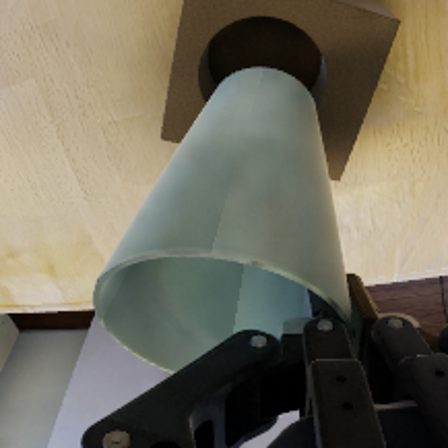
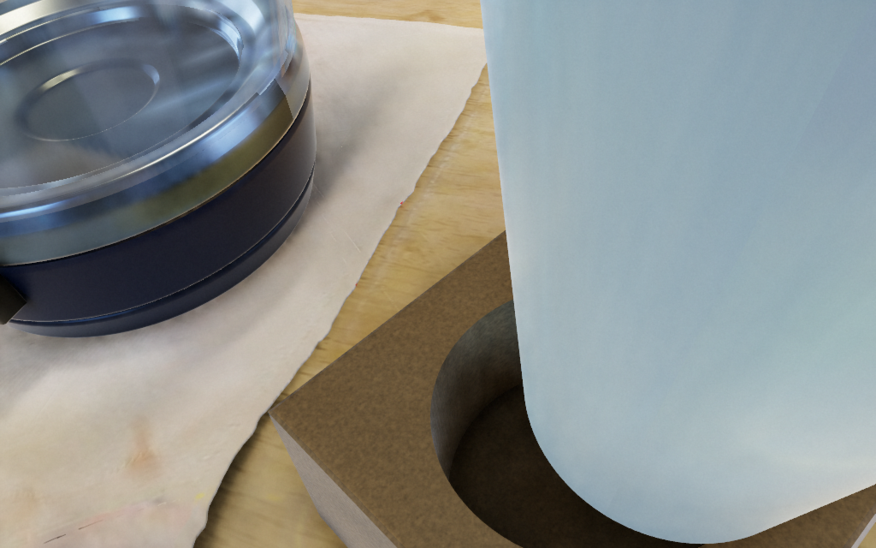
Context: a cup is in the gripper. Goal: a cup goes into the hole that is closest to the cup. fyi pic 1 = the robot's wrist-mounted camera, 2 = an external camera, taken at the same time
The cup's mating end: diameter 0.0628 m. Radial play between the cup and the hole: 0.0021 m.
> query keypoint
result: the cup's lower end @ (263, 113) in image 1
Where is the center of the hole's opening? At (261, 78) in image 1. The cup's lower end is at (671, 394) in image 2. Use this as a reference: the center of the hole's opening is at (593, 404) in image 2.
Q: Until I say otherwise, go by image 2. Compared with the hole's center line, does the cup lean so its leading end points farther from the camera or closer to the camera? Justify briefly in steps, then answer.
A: Leading end at (671, 394)
50 mm back along its center line: (764, 221)
If it were straight, that would be at (708, 183)
The difference has a component of 29.3 px closer to the camera
At about 4.9 px/mm, that's 29.3 / 4.9 = 6.0 mm
Its back end leans asin(6.0 / 50) = 7° that way, so its leading end points farther from the camera
Answer: farther

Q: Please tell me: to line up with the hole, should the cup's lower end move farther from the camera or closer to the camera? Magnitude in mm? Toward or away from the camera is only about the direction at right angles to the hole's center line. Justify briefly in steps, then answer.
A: Image 2: leading end at (671, 394), hole at (593, 404)
Image 1: leading end at (263, 113), hole at (261, 78)
Let g be the gap along the axis, d the offset away from image 2's camera, and s the offset to the right in image 2
s ≈ 14.1 mm
In image 2 it looks 3.0 mm out along the axis: 0.56 g + 0.83 d - 0.07 s = 3.0
In image 1 it looks 2.9 mm across the axis (right is positive): 0.91 d + 0.42 s = 2.9
Solving: g = 12.0 mm, d = -3.3 mm
Answer: farther, 3.3 mm

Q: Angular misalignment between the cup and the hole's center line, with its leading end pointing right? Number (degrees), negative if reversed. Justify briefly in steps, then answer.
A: Leading end at (671, 394)
50 mm back along its center line: (764, 221)
If it were straight, that would be at (708, 183)
The difference has a component of 56.5 px right
At about 8.02 px/mm, that's 56.5 / 8.02 = 7.0 mm
Its back end leans asin(7.0 / 50) = 8° that way, so its leading end points left
Answer: -8
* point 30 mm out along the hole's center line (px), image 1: (259, 100)
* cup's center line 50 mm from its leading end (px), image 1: (250, 177)
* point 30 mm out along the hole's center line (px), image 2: (598, 306)
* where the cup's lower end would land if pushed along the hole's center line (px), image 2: (664, 429)
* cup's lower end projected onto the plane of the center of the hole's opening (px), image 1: (264, 104)

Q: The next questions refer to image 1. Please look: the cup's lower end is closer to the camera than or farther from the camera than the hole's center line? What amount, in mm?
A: farther, 14.3 mm

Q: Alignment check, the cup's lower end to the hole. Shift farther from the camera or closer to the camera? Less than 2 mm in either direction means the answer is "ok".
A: closer
